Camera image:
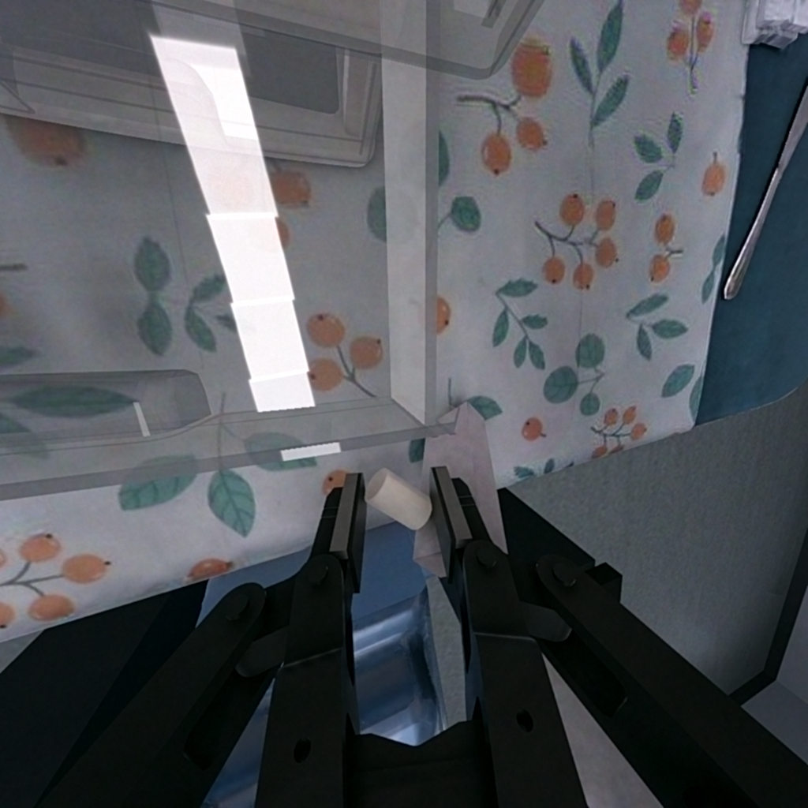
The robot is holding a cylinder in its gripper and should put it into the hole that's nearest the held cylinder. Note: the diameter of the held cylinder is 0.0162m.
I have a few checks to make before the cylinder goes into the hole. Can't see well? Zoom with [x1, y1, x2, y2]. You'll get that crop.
[350, 440, 470, 560]
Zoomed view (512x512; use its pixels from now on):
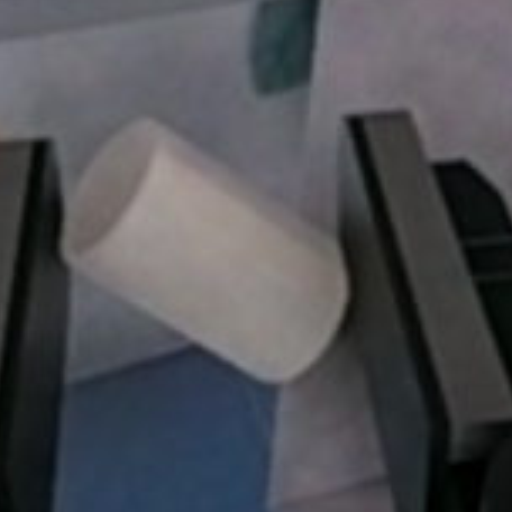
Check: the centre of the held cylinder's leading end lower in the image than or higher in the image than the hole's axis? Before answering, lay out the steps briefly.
Leading end at (299, 309), hole at (383, 305)
Gap along the axis ≈ 9.5 mm
Pushed straight in, it lands at (356, 350)
Its miss has a component of 52.7 px down in the image
Scale that way ≈ 9.24 px/mm
Offset = 52.7 / 9.24 = 5.7 mm
=> Lower
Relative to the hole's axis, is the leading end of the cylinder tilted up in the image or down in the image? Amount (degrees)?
Up, 3°
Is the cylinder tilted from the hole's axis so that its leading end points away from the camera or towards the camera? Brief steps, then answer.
If it were straight, the cylinder would be seen about 53° from end-on
It's seen about 56° from end-on
Its back end leans 56 - 53 = 3° away from the camera, so its leading end points towards the camera
=> Towards
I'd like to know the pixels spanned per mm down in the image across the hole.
9.1
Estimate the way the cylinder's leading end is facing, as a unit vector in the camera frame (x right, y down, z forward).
[0.75, 0.59, 0.30]
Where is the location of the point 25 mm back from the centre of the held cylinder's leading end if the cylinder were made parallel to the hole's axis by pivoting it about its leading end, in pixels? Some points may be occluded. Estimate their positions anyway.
(134, 188)
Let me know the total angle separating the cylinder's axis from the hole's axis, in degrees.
5°
